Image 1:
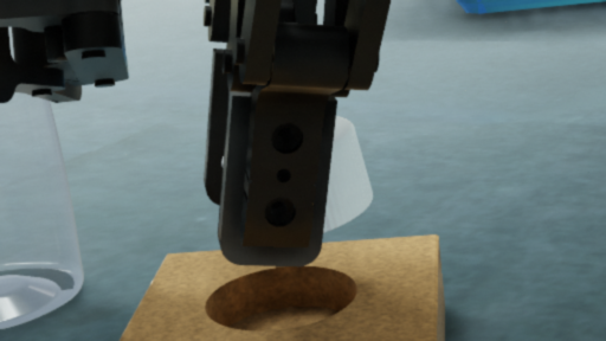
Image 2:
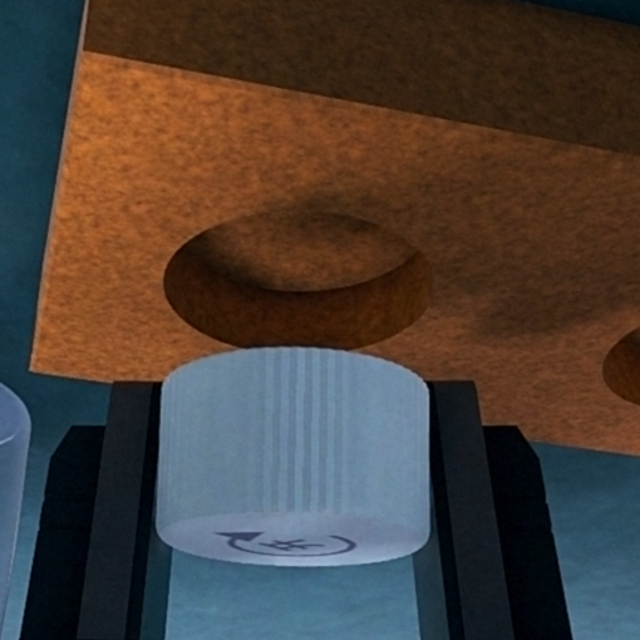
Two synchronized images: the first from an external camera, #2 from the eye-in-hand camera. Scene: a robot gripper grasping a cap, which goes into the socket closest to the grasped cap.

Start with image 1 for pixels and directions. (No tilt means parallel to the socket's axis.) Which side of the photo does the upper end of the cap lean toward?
The left.
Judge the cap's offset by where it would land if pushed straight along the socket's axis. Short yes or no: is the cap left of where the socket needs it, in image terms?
No
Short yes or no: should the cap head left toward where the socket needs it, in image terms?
Yes
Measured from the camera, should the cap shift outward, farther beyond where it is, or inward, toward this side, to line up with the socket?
Inward
